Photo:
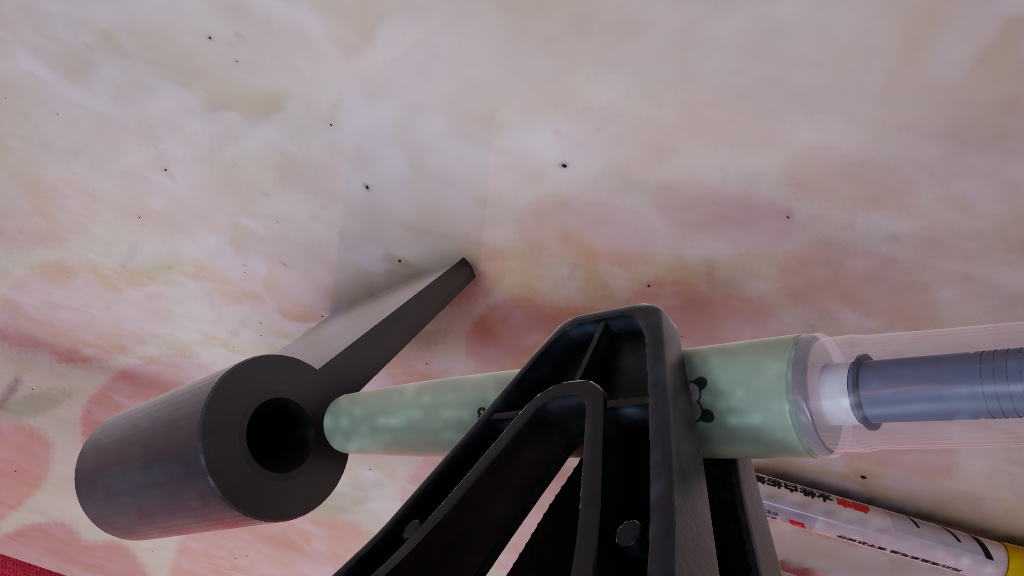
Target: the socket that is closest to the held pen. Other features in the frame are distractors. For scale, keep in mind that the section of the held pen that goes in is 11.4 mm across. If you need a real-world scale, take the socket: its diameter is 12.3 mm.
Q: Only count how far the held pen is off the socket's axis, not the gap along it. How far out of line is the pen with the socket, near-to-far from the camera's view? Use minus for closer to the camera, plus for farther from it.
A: +9.5 mm
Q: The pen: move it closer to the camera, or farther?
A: Closer
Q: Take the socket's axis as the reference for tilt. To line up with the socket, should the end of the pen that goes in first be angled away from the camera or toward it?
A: toward
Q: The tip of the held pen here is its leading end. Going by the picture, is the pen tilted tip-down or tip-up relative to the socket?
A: tip-up
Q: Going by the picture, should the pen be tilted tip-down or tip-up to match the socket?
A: tip-down
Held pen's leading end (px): (344, 423)
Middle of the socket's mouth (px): (281, 434)
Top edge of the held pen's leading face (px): (339, 395)
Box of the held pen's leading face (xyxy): [319, 395, 368, 453]
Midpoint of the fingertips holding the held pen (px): (637, 372)
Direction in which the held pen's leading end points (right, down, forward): [-0.72, 0.16, 0.68]
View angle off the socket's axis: 31°
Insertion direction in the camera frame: [-0.73, 0.27, 0.63]
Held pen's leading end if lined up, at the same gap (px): (294, 431)
